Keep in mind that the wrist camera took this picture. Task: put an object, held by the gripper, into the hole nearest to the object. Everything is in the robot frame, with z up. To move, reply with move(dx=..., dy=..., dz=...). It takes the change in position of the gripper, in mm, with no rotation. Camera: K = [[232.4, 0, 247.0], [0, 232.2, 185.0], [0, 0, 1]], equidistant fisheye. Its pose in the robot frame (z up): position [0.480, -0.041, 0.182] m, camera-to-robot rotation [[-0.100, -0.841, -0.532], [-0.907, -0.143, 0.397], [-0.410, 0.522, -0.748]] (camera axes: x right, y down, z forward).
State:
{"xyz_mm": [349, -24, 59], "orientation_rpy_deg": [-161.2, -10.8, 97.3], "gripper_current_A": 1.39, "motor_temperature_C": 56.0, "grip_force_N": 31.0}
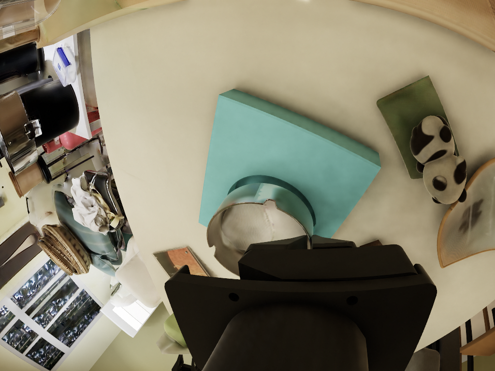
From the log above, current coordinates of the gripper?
[349, -24, 59]
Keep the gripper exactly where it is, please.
move(dx=0, dy=0, dz=0)
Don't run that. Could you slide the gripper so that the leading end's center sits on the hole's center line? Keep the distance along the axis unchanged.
move(dx=1, dy=0, dz=0)
